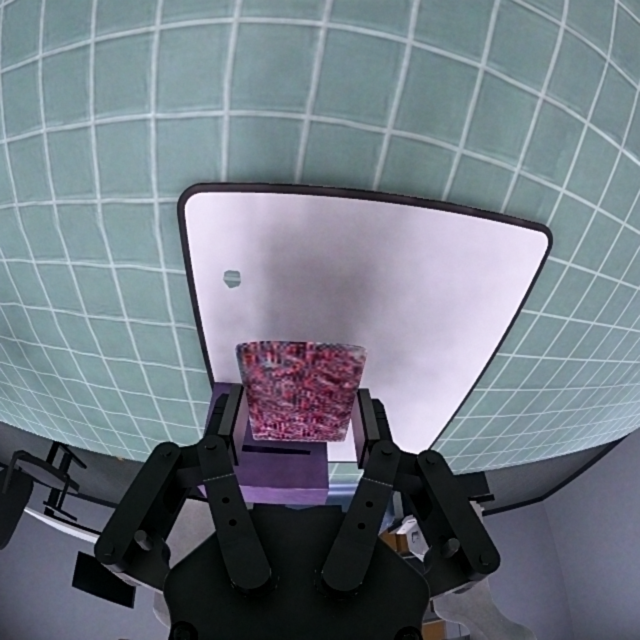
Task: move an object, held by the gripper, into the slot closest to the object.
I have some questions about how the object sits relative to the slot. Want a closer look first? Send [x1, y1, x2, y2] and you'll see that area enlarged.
[130, 280, 400, 550]
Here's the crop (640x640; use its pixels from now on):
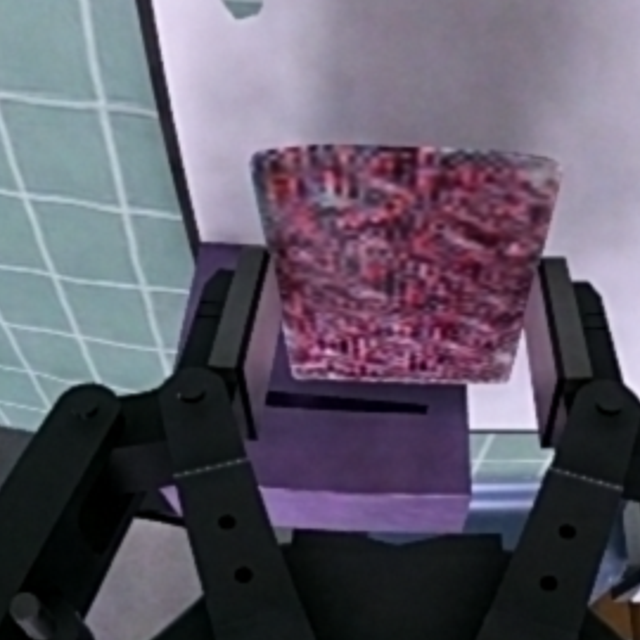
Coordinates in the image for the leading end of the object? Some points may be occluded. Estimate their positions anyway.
(401, 381)
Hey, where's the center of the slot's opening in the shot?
(322, 402)
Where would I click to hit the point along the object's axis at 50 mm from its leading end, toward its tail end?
(403, 272)
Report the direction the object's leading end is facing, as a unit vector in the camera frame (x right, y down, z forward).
[-0.06, 0.76, 0.65]
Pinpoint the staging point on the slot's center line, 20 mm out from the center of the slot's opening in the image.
(317, 369)
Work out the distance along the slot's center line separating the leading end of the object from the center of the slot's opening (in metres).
0.0192 m
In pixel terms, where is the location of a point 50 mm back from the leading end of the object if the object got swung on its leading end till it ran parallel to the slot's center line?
(406, 272)
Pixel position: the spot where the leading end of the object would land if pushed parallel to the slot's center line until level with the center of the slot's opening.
(399, 411)
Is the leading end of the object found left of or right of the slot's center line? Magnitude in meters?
Right, 0.0219 m
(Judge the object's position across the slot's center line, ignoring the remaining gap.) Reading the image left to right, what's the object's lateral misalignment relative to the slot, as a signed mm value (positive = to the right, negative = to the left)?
+21.9 mm
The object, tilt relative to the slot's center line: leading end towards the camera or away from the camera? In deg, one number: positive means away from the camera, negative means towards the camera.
0
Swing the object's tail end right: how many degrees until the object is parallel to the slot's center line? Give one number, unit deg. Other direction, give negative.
+1
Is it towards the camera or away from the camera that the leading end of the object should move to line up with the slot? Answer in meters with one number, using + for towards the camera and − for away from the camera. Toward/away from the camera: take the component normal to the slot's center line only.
-0.0041
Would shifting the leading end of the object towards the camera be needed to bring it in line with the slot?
No
